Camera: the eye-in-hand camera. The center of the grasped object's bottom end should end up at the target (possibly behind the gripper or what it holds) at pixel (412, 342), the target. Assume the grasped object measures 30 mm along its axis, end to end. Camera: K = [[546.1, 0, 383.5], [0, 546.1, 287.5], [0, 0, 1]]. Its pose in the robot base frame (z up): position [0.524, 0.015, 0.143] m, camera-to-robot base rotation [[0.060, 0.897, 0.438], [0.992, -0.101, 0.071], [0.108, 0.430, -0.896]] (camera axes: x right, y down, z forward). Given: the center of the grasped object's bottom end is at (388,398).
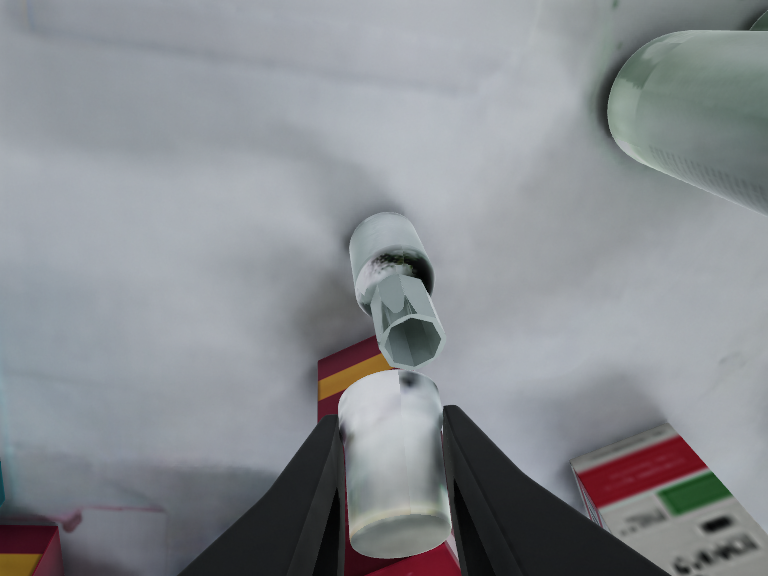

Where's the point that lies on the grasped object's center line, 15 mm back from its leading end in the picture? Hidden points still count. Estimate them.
(393,462)
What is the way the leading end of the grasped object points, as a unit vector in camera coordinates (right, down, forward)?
[-0.07, -0.68, 0.73]
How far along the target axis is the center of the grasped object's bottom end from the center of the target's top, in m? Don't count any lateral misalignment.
0.0223 m
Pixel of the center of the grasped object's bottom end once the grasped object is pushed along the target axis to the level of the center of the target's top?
(377,344)
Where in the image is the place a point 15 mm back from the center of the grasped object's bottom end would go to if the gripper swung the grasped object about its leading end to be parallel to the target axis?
(397,447)
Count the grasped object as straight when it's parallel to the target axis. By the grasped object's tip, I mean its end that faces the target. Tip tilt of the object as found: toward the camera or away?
As found, the tip is tilted 16° toward the camera.
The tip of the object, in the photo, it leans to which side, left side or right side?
right
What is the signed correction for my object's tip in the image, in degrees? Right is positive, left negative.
-6°
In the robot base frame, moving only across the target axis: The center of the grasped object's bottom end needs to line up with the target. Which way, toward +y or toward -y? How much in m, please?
+y, 0.0088 m
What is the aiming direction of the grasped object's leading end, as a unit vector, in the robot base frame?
[-0.29, 0.05, -0.95]
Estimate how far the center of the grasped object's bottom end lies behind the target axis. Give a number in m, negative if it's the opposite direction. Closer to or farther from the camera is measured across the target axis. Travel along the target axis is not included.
-0.0019
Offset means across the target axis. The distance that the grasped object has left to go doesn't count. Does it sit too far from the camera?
No.
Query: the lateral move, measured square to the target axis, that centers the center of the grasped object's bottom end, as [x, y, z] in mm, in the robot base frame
[0.6, 8.8, 0.0]
